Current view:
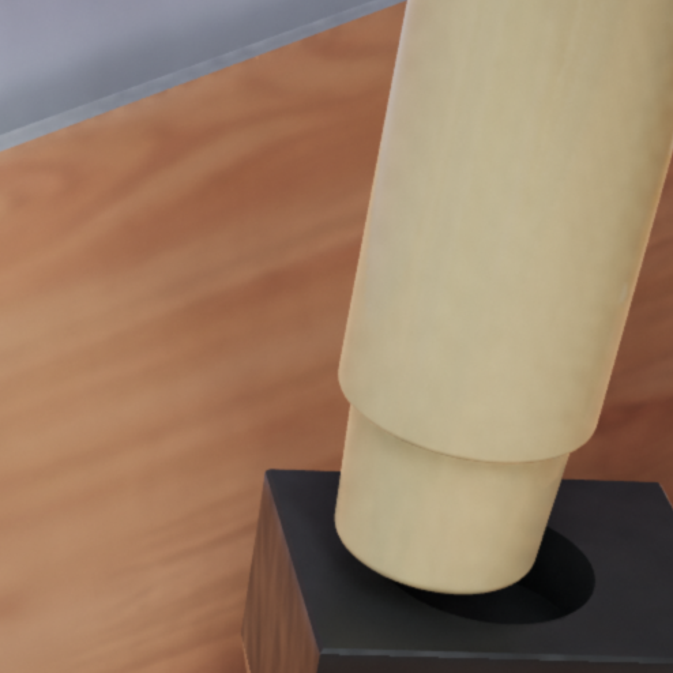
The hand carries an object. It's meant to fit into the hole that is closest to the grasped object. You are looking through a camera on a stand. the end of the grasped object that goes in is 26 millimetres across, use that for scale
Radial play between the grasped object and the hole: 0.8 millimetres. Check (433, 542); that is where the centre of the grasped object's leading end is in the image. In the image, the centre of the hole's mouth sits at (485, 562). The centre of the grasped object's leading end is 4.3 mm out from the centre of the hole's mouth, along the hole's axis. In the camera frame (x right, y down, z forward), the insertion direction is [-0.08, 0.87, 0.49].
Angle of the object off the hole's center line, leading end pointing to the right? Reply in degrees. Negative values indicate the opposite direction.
-2

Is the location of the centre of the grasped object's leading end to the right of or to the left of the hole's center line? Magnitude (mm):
Left, 6.7 mm

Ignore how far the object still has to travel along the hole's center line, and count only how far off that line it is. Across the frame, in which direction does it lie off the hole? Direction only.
left

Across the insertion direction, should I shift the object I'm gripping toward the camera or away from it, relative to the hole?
I should shift it away from the camera.

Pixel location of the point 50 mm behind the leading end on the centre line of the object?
(517, 177)

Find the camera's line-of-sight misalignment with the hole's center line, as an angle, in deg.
59 deg

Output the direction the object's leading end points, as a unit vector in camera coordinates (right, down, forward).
[-0.11, 0.86, 0.50]

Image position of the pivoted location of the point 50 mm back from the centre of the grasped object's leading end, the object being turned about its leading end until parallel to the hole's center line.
(502, 174)

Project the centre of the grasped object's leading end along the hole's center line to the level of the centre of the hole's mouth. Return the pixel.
(427, 571)
